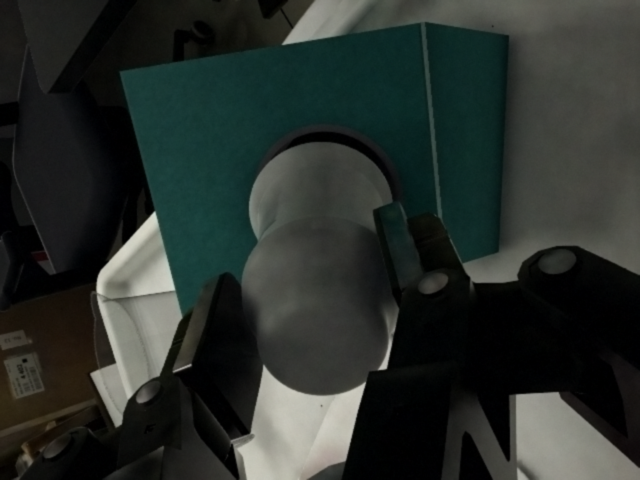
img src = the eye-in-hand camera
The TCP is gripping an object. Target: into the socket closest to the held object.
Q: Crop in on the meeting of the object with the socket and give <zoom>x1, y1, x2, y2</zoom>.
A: <zoom>130, 50, 490, 410</zoom>
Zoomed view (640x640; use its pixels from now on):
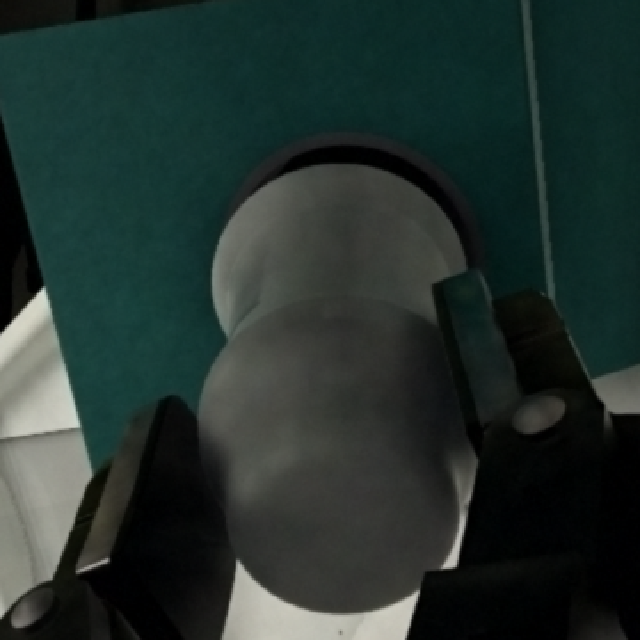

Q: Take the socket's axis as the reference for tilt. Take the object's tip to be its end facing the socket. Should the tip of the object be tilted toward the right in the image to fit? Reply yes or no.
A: yes

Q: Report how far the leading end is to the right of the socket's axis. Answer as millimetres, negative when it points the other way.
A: 0

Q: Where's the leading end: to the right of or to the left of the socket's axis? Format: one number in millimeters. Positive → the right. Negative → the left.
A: 0

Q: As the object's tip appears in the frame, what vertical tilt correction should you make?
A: Tip tilted down

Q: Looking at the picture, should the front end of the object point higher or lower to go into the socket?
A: lower
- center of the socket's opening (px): (349, 268)
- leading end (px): (339, 283)
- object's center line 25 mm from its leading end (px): (340, 351)
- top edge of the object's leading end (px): (339, 161)
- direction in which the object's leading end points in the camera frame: [0.00, -0.47, 0.88]
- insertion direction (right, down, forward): [0.20, -0.35, 0.91]
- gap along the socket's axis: 10 mm
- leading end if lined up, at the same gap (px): (338, 284)
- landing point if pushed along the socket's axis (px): (350, 266)
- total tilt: 14.0 degrees
